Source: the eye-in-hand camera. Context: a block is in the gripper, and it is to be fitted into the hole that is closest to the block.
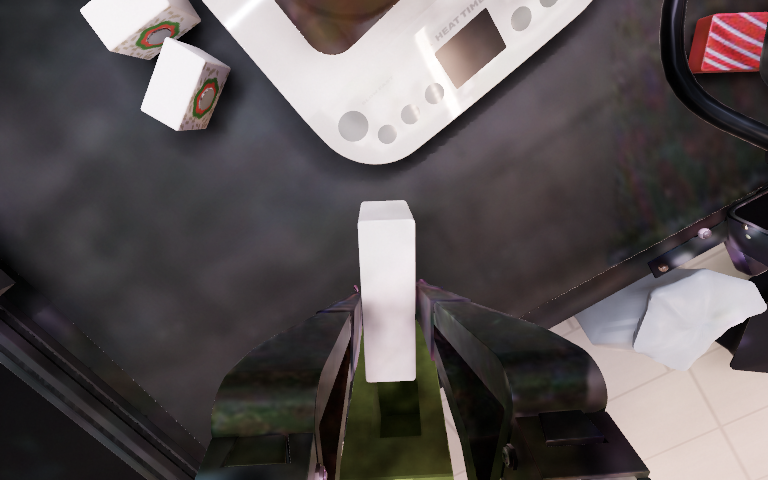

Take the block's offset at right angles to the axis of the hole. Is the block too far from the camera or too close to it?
Too far from the camera, by 5.5 mm.

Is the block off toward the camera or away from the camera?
away from the camera

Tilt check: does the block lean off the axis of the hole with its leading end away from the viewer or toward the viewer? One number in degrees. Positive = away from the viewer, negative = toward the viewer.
-1.5

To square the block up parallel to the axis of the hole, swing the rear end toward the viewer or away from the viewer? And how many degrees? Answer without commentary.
1.5 degrees toward

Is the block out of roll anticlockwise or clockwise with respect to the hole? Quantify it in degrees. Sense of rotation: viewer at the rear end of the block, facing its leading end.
3.7 degrees anticlockwise

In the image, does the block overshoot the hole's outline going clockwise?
No.

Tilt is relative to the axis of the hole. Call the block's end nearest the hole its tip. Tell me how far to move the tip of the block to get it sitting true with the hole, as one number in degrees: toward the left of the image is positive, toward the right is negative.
-5.0°

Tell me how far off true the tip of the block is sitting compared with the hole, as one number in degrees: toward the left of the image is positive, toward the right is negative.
5.0°

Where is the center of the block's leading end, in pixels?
x=389, y=355

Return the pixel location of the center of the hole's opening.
x=395, y=403

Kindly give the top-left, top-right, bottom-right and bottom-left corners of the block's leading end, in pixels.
x=367, y=334, x=407, y=333, x=416, y=381, x=365, y=383

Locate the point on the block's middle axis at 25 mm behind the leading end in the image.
x=387, y=306

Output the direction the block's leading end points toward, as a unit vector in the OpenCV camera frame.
[0.03, 0.96, 0.29]

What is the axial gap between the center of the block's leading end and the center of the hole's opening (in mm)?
22.3

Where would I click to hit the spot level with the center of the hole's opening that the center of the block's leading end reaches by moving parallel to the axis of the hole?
x=394, y=394

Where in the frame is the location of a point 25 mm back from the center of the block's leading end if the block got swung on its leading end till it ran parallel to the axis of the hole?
x=382, y=307
